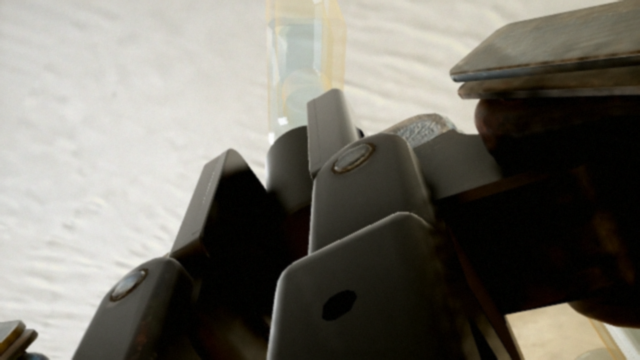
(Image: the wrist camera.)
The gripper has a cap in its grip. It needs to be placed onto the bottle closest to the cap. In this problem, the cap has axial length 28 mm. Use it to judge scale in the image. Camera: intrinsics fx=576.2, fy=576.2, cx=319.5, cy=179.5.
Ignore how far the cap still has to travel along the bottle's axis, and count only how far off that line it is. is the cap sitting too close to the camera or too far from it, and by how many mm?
too far from the camera, 3.5 mm

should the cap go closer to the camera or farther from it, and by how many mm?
closer to the camera, 3.5 mm

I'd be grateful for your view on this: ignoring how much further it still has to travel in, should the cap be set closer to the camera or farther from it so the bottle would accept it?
closer

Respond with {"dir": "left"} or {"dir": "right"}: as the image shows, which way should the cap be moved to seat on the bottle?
{"dir": "right"}

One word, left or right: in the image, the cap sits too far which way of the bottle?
left
